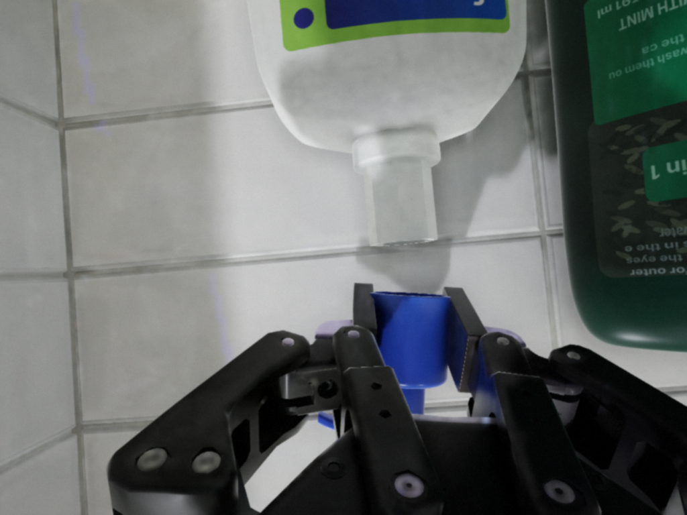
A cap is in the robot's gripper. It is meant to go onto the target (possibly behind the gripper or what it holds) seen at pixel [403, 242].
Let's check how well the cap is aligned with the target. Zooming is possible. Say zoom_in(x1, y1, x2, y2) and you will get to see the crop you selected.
zoom_in(290, 210, 520, 440)
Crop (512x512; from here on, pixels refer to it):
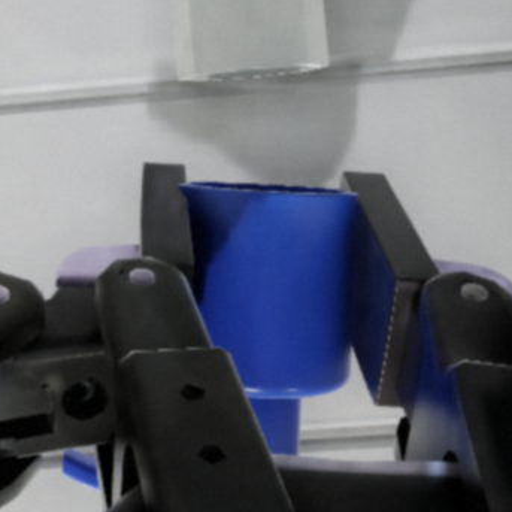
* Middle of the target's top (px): (252, 73)
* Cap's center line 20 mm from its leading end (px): (261, 309)
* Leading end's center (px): (266, 187)
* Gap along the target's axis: 19 mm
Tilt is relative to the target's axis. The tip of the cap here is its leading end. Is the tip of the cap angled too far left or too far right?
Too far right
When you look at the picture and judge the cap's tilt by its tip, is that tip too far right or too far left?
The tip is too far right.
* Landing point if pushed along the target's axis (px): (255, 72)
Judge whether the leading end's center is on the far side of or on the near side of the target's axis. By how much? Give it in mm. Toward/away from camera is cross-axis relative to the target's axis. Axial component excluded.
Can't tell exactly from this view: somewhere between 11 mm to the near side and 5 mm to the far side. I'd look again from closer, or from another side.
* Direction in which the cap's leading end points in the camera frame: [0.05, -1.00, 0.03]
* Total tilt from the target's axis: 7°
